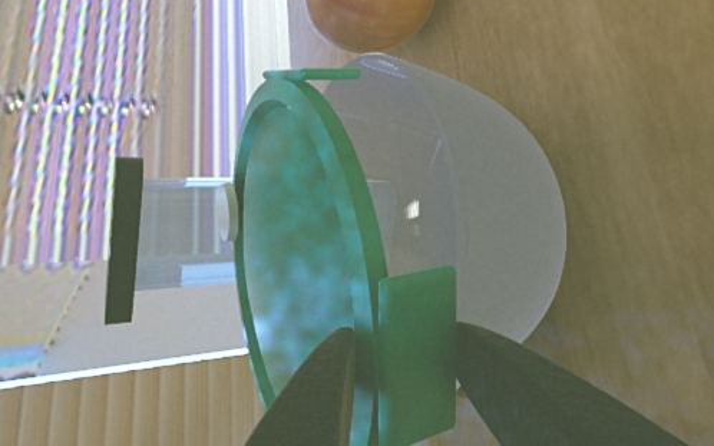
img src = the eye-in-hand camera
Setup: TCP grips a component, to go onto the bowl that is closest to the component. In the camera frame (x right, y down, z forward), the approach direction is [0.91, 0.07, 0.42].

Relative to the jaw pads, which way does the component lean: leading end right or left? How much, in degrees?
right, 66°
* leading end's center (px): (336, 258)
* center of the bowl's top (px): (355, 221)
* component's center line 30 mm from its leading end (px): (263, 271)
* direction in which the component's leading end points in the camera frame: [0.90, -0.03, 0.44]
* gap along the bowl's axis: 9.2 mm
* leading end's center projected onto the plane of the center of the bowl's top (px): (357, 256)
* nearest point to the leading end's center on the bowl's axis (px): (334, 222)
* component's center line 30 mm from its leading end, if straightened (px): (262, 263)
